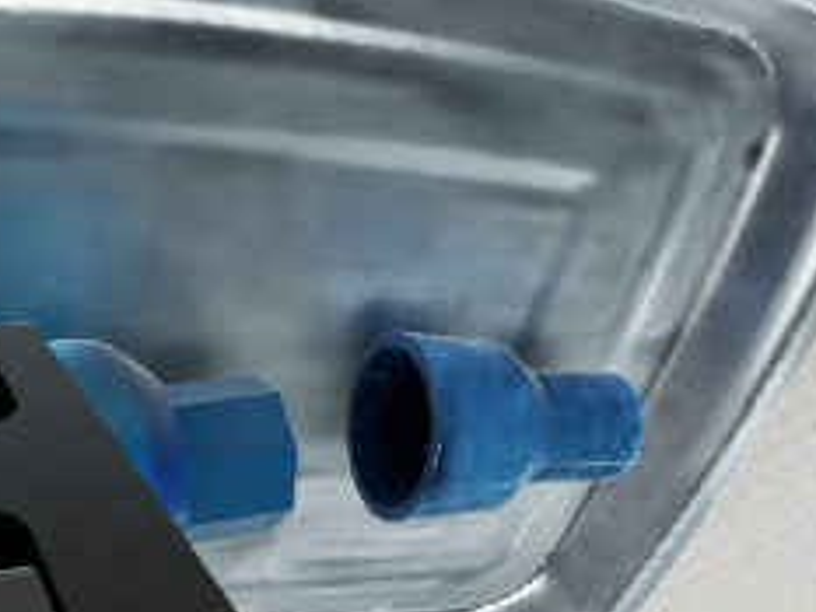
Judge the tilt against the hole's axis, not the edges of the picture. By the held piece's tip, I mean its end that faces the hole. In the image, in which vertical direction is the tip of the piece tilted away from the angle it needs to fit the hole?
Up

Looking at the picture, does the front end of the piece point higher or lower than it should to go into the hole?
higher

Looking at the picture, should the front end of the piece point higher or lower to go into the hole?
lower

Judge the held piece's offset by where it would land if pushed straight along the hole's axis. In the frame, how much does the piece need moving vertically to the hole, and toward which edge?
3.7 mm, toward the top edge

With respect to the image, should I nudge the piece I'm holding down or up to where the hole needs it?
up

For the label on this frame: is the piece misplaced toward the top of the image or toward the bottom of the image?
Bottom

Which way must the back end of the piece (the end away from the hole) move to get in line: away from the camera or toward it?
Away from the camera

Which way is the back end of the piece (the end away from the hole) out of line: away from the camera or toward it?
Toward it

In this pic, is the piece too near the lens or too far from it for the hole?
Too far

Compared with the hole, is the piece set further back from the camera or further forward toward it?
Further back
